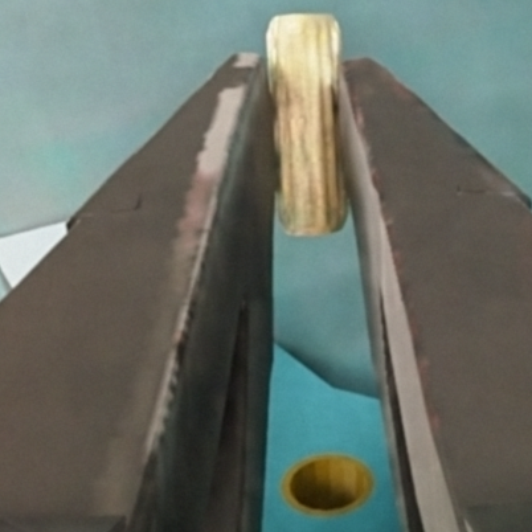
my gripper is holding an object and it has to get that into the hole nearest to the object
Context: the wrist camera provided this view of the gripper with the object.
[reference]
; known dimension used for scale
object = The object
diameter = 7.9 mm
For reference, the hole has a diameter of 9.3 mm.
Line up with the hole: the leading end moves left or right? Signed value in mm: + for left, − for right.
+0.3
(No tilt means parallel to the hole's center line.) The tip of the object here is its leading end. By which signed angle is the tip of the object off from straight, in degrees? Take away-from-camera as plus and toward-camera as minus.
-14°
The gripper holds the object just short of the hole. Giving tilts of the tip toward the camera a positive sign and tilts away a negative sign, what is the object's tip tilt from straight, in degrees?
+14°
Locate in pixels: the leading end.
(314, 230)
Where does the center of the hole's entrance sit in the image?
(327, 483)
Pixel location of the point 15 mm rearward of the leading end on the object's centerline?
(306, 95)
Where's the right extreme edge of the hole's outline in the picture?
(366, 480)
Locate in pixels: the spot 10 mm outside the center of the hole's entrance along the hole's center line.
(323, 413)
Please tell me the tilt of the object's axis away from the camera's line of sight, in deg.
81
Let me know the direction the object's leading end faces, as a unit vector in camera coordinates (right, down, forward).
[0.05, 1.00, 0.06]
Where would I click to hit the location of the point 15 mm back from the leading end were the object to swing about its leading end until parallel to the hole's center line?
(305, 99)
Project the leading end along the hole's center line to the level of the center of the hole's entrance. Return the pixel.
(330, 483)
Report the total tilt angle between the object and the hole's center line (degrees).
14
